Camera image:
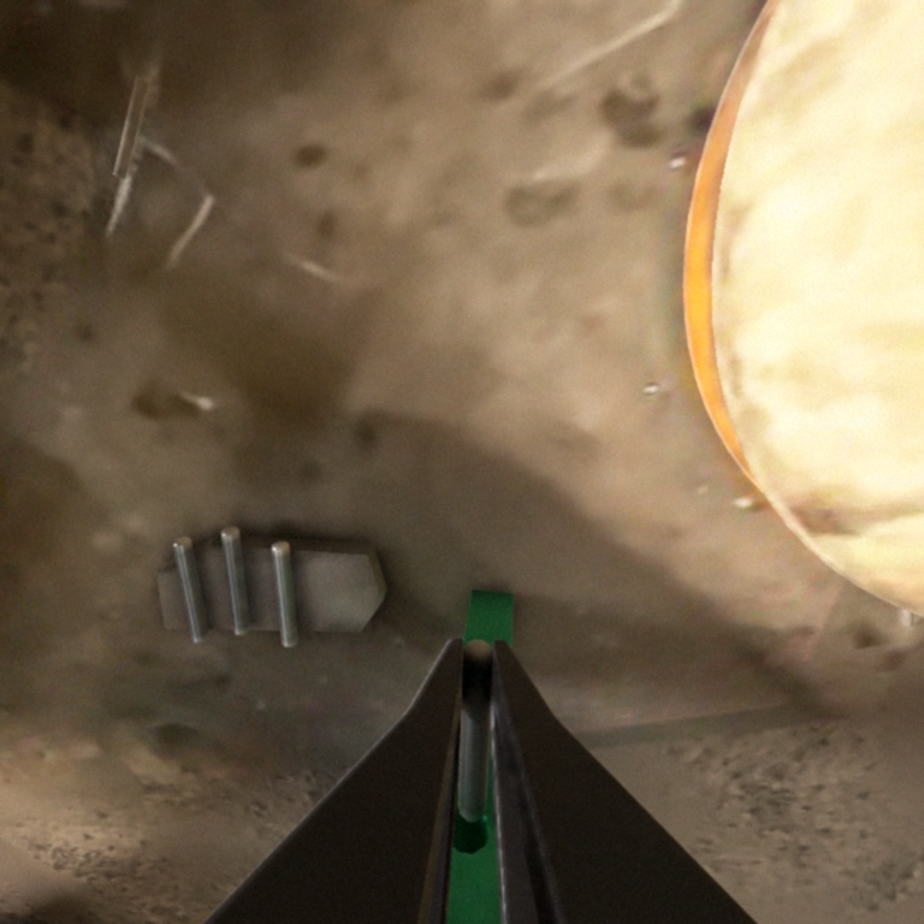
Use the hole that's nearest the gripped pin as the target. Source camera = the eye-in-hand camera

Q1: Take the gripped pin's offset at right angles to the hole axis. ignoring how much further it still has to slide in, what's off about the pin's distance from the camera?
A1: it's too far

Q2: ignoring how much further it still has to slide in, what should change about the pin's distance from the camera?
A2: make it closer

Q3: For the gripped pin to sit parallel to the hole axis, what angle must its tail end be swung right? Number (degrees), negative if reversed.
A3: 0

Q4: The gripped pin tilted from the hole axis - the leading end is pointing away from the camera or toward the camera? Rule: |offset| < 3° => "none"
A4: none

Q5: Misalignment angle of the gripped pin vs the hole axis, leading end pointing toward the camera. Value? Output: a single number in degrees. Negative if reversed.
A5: -1

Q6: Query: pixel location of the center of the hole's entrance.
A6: (467, 828)

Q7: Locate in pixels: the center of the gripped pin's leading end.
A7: (472, 810)

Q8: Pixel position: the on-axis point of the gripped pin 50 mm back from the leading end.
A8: (477, 662)

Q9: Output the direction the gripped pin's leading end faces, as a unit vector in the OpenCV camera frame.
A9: [-0.02, 0.94, 0.34]

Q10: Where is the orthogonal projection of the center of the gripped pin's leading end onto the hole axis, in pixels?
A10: (468, 822)

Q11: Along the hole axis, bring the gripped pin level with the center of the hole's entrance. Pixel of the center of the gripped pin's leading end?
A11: (471, 816)
